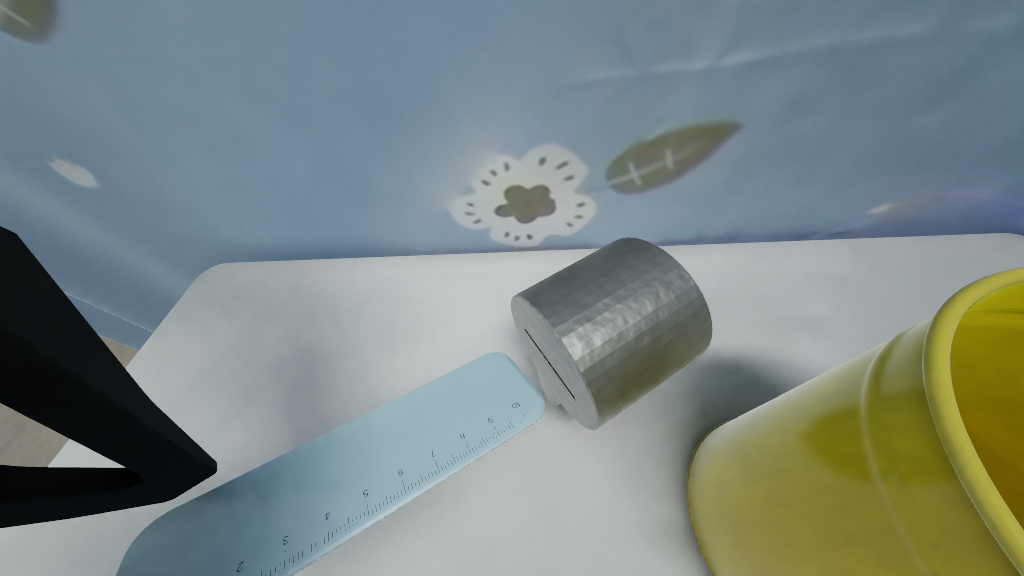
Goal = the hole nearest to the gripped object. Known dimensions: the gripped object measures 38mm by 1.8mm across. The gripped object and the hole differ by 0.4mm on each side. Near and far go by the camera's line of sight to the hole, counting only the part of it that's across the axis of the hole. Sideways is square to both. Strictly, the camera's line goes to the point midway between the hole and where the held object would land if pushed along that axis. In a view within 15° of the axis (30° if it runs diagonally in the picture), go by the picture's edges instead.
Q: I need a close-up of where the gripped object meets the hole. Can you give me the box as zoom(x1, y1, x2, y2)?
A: zoom(20, 6, 590, 576)
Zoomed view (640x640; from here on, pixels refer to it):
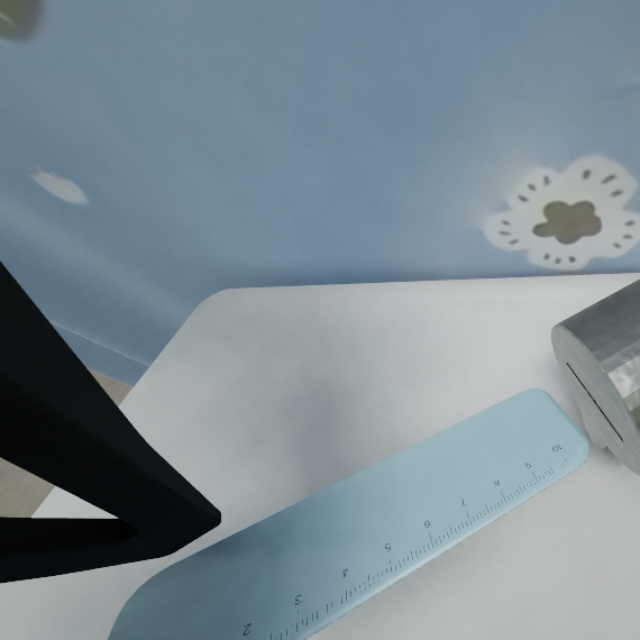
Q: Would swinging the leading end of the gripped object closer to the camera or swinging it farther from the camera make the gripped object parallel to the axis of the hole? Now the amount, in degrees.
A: closer, 9 degrees
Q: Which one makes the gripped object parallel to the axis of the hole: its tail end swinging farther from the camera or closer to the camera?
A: farther
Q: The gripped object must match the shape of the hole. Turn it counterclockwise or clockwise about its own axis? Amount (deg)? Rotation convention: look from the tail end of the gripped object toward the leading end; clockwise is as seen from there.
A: clockwise, 19 degrees
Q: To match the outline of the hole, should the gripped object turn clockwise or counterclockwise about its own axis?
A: clockwise
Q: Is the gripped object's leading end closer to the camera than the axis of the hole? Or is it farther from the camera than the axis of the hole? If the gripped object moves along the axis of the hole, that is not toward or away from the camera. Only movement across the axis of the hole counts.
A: closer
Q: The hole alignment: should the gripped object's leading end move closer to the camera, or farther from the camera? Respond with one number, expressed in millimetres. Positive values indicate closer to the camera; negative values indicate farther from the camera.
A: -11
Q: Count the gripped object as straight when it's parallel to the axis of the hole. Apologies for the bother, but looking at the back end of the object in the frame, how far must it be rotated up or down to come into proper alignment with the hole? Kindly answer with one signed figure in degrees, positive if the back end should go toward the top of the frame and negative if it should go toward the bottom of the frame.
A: -3°
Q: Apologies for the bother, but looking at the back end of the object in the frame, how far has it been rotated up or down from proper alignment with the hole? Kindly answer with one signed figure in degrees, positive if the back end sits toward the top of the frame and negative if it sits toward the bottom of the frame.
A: +3°
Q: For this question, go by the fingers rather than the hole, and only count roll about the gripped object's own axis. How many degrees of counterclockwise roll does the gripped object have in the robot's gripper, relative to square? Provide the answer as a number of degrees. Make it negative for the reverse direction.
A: +18
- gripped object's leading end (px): (566, 413)
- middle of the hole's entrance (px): (592, 399)
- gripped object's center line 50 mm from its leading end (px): (419, 493)
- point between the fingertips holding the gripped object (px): (195, 618)
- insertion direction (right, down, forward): [0.86, -0.46, 0.24]
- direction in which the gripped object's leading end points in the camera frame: [0.86, -0.36, 0.37]
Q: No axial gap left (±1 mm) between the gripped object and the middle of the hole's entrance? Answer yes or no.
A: no
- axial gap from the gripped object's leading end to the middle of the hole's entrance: 13 mm
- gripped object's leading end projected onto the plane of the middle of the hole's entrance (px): (597, 393)
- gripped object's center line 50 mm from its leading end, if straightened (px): (427, 499)
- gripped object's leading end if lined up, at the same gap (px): (563, 417)
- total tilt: 9 degrees
